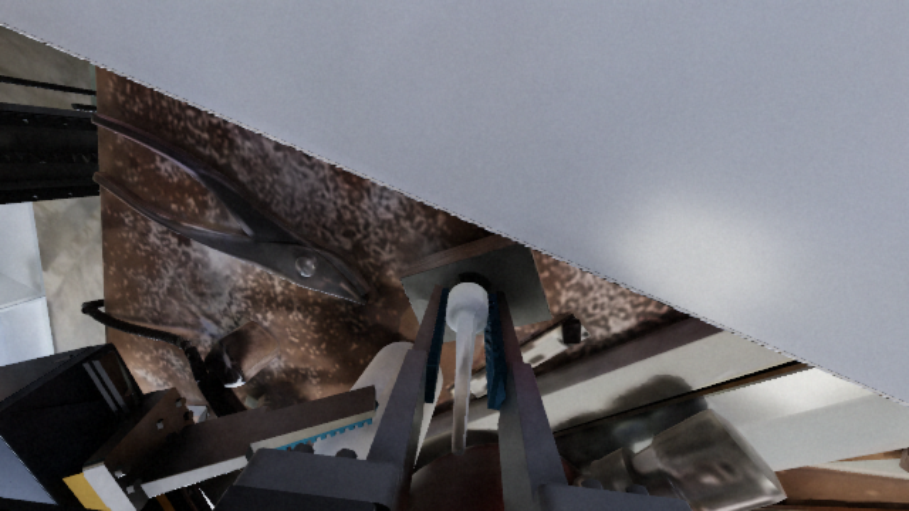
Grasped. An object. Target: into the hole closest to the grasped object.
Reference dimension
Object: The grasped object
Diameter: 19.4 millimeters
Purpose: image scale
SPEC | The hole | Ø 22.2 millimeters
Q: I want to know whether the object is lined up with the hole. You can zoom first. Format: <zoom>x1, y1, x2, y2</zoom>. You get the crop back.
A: <zoom>340, 230, 520, 410</zoom>
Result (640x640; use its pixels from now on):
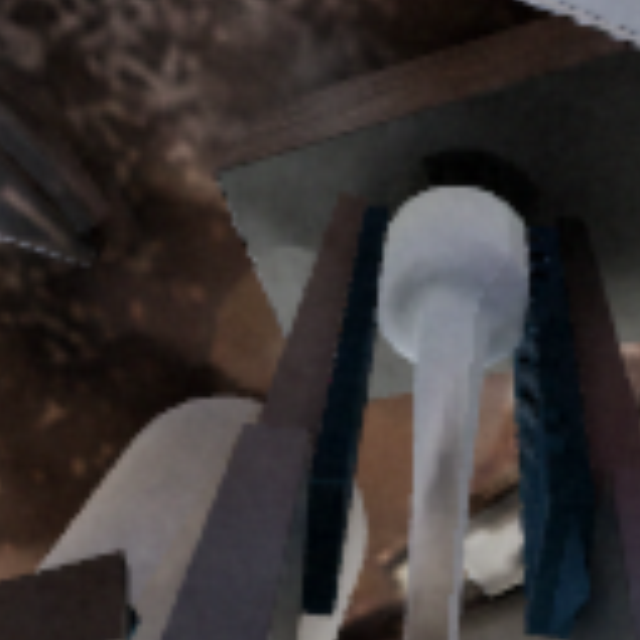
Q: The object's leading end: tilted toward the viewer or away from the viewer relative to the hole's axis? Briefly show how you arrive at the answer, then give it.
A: Leading end at [457, 250]
50 mm back along its center line: [436, 549]
If it were straight, that would be at [375, 516]
The difference has a component of 14.2 px away from the viewer
At about 9.25 px/mm, that's 14.2 / 9.25 = 1.5 mm
Its tail end leans asin(1.5 / 50) = 2° that way, so its leading end points toward the viewer
Final answer: toward
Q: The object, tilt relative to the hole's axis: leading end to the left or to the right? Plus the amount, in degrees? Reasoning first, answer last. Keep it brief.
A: Leading end at [457, 250]
50 mm back along its center line: [436, 549]
If it were straight, that would be at [375, 516]
The difference has a component of 68.7 px to the right
At about 11.75 px/mm, that's 68.7 / 11.75 = 5.8 mm
Its tail end leans asin(5.8 / 50) = 7° that way, so its leading end points to the left
Final answer: left, 7 degrees
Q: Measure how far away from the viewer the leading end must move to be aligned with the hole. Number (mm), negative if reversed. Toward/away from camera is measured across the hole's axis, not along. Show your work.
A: Leading end at [457, 250], hole at [467, 224]
Gap along the axis ≈ 6.8 mm
Pushed straight in, it lands at [464, 228]
Its miss has a component of 4.0 px away from the viewer
Scale that way ≈ 6.58 px/mm
Offset = 4.0 / 6.58 = 0.6 mm
Final answer: -0.6
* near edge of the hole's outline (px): [489, 151]
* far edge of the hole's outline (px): [446, 293]
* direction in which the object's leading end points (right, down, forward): [0.08, -0.37, 0.93]
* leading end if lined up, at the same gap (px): [460, 247]
